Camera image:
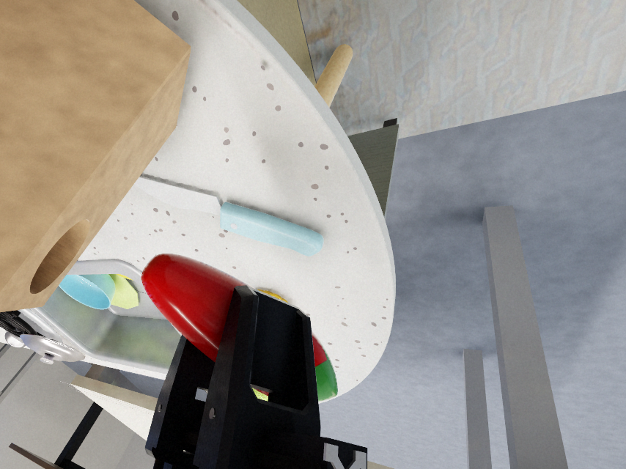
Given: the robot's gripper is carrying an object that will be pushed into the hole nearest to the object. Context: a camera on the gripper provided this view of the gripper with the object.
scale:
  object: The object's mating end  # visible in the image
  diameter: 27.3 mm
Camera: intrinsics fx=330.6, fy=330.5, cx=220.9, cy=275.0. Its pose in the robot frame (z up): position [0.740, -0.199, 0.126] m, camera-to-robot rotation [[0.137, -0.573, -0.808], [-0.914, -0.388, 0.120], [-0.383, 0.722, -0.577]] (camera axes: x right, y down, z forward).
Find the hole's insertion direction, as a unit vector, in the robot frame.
[0.34, 0.94, 0.00]
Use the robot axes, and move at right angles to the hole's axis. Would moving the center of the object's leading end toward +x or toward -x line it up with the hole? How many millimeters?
-x, 16 mm
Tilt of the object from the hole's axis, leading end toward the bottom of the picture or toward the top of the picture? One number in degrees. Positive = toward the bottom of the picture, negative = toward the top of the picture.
-1
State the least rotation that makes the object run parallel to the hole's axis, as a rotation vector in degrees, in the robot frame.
[-2, 1, 6]
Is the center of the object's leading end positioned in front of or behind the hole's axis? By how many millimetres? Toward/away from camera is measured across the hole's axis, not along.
In front, 12 mm
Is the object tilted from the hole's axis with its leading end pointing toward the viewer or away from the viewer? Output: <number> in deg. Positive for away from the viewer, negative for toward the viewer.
-7
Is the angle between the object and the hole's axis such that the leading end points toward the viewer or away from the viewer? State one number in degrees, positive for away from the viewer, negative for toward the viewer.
-7
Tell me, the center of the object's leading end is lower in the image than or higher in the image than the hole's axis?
Higher
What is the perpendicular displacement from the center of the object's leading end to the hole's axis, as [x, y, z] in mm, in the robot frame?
[-15.9, 5.7, 6.2]
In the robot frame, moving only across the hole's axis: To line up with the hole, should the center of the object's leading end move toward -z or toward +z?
+z
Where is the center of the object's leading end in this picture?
(147, 263)
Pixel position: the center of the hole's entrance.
(62, 256)
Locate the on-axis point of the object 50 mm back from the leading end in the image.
(262, 343)
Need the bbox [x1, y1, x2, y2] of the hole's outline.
[29, 219, 90, 293]
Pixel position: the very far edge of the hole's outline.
(72, 260)
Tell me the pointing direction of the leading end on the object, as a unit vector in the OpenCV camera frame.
[-0.78, -0.57, -0.27]
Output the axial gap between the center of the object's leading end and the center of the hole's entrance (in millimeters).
25 mm
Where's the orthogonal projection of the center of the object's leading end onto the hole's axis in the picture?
(125, 297)
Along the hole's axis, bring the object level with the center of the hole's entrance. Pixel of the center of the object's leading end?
(78, 218)
